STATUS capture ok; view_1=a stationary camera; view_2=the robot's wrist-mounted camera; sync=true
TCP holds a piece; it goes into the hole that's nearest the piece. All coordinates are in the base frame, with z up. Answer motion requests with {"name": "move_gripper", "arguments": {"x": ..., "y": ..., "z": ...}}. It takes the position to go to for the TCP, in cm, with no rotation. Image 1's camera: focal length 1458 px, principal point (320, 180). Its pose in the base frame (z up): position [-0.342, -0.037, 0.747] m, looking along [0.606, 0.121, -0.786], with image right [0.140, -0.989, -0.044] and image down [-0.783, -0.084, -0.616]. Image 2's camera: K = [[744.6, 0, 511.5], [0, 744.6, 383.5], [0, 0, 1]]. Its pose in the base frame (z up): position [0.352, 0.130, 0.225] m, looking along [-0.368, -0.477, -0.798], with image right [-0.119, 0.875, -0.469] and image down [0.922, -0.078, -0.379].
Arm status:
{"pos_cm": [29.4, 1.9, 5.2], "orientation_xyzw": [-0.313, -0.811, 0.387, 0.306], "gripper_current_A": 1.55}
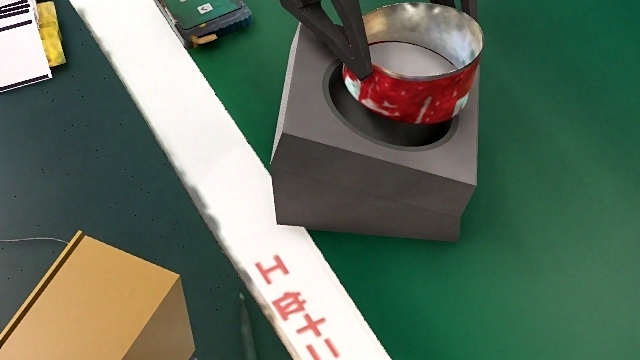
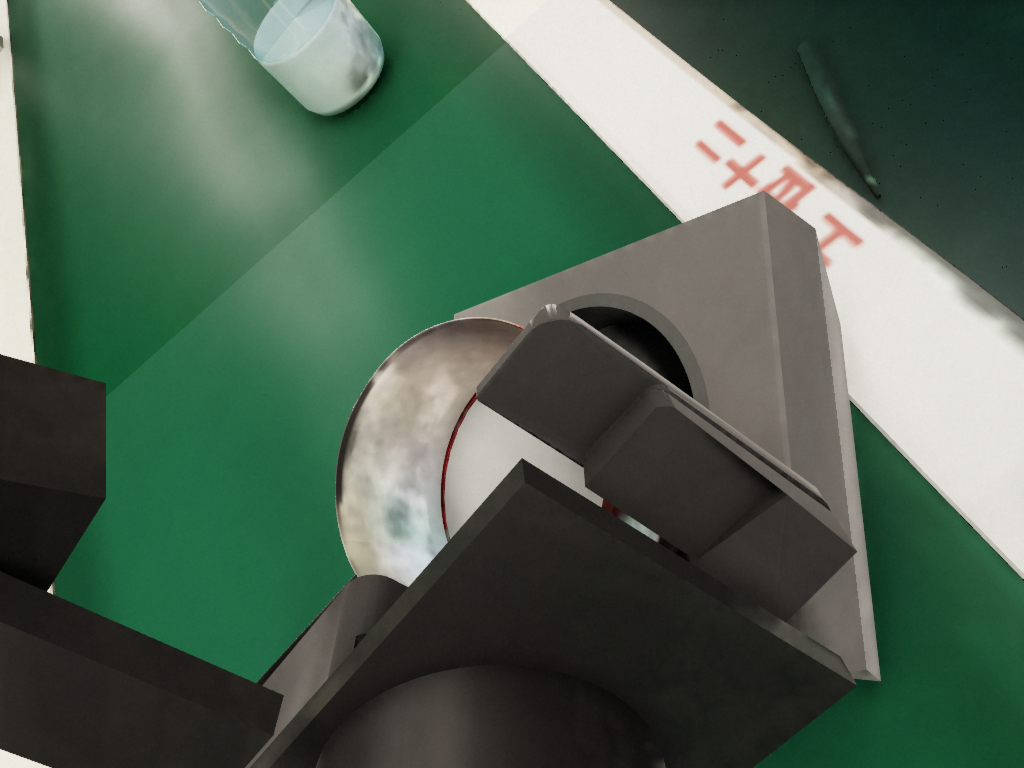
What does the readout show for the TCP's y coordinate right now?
1.9 cm
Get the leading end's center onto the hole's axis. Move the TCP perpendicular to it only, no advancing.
{"name": "move_gripper", "arguments": {"x": 28.1, "y": 2.5, "z": 5.6}}
